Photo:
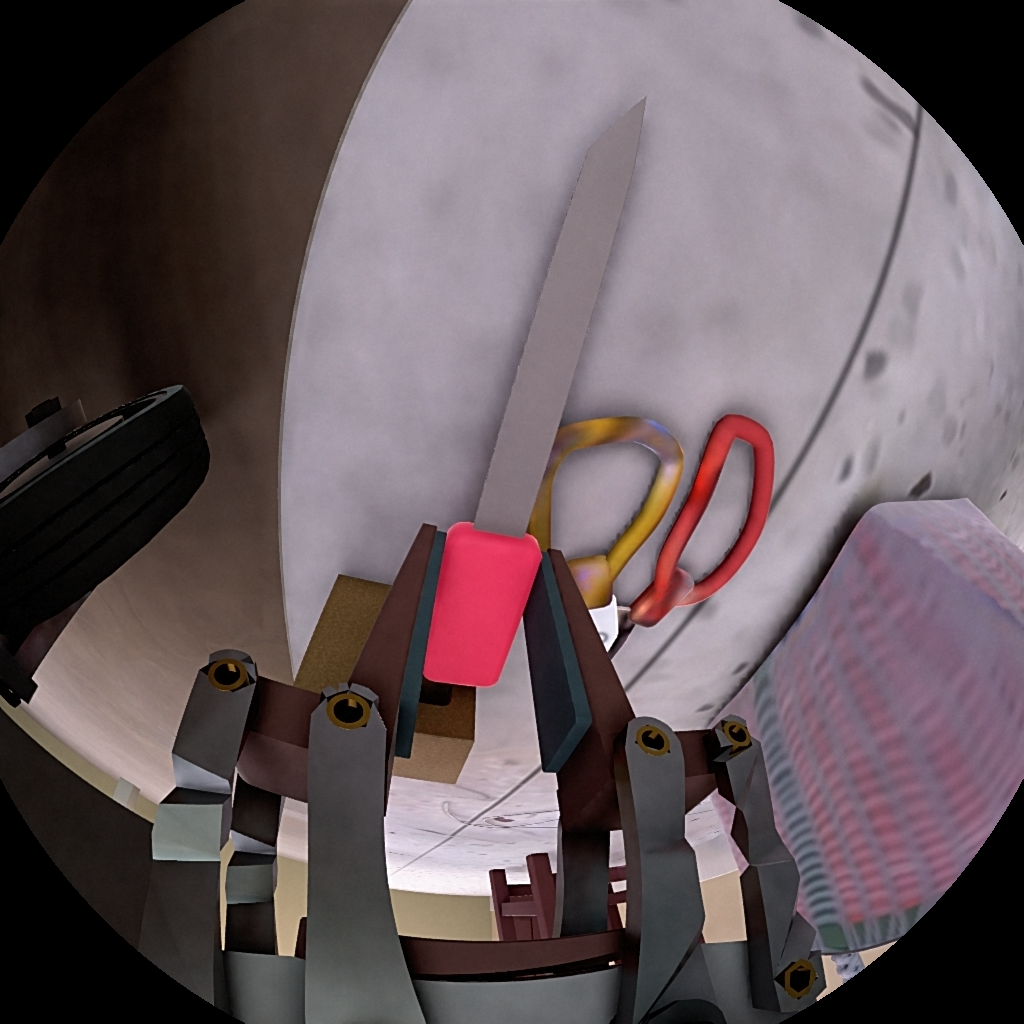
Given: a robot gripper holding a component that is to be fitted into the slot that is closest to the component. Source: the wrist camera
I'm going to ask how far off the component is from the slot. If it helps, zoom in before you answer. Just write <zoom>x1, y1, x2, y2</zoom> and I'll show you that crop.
<zoom>290, 370, 730, 810</zoom>
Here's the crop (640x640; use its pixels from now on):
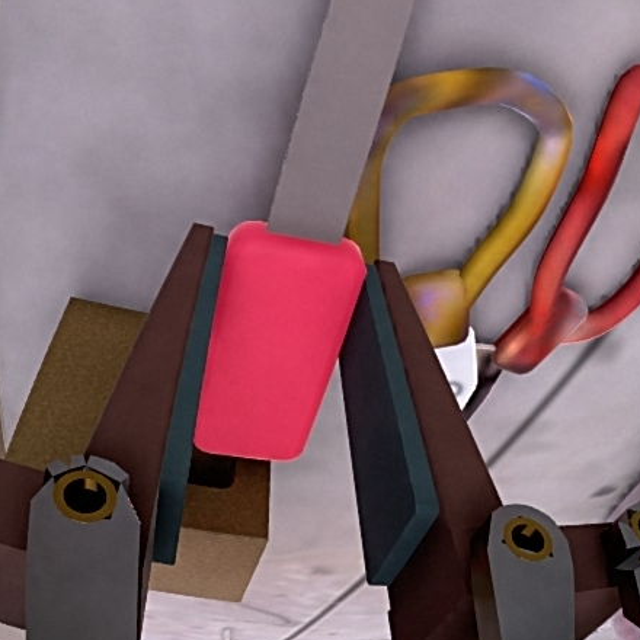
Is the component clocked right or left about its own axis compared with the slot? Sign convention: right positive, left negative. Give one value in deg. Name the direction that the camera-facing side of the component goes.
3
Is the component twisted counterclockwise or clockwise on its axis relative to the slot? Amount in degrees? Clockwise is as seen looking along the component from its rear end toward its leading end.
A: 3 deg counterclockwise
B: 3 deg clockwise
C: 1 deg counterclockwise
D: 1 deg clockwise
A
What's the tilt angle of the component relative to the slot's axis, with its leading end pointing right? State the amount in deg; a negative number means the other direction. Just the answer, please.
-1
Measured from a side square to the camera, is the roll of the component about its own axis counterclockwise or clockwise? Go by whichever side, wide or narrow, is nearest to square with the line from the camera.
counterclockwise
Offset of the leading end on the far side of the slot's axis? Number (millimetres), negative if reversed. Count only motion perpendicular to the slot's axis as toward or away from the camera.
3.7
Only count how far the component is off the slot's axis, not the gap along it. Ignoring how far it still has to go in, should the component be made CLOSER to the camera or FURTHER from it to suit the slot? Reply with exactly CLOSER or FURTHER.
CLOSER
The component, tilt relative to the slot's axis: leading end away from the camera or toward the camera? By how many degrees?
9 deg toward
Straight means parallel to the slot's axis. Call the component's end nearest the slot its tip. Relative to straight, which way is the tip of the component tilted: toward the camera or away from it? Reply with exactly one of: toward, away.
toward
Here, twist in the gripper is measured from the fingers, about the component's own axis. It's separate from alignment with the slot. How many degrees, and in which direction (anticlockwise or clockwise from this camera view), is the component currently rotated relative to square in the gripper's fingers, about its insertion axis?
3°, anticlockwise
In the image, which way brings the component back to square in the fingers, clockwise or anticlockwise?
clockwise
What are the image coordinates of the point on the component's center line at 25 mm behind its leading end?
(265, 369)
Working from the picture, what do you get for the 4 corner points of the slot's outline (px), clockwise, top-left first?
(126, 429), (237, 448), (233, 490), (116, 470)
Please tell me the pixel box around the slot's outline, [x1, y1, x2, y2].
[116, 429, 237, 490]
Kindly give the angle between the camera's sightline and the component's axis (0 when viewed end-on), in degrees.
43
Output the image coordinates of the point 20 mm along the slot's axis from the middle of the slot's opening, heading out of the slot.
(183, 414)
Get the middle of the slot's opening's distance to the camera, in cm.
14.8 cm
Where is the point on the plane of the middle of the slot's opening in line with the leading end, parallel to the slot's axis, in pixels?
(240, 460)
